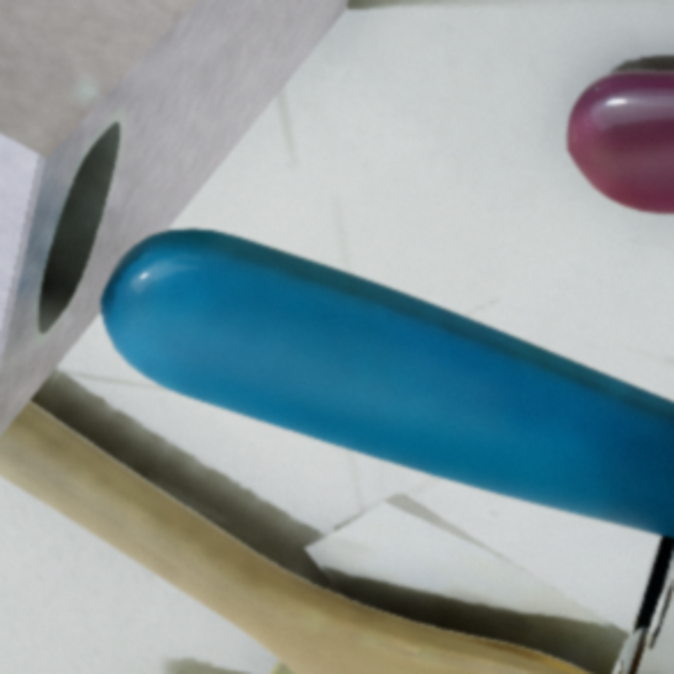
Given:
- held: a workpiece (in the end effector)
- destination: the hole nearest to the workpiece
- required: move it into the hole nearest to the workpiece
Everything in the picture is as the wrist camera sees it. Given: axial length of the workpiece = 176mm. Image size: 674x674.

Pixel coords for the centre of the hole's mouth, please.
(76, 234)

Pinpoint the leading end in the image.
(106, 286)

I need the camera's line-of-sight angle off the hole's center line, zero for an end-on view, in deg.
76 degrees

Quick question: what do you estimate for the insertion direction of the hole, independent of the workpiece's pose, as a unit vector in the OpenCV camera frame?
[-0.88, -0.47, -0.02]

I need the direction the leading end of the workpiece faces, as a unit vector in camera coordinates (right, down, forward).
[-0.94, -0.34, -0.09]

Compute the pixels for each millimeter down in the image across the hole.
10.4

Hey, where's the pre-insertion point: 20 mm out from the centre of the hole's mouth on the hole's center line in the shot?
(260, 331)

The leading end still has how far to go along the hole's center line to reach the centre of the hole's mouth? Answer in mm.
3.4 mm

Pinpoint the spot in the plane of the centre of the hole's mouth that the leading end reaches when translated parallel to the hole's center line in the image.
(76, 271)

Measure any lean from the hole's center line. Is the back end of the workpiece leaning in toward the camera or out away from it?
away

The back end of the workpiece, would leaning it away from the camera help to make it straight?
No

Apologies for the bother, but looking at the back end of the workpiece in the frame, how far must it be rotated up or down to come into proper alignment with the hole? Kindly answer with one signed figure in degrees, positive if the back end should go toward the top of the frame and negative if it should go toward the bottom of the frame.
-8°

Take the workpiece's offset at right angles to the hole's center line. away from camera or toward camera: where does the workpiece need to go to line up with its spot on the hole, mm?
toward camera, 7.4 mm

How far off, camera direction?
7.4 mm too far from the camera.

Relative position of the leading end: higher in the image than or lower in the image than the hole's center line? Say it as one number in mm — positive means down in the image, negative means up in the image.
3.2

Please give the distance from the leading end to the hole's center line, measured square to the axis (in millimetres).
8.1 mm
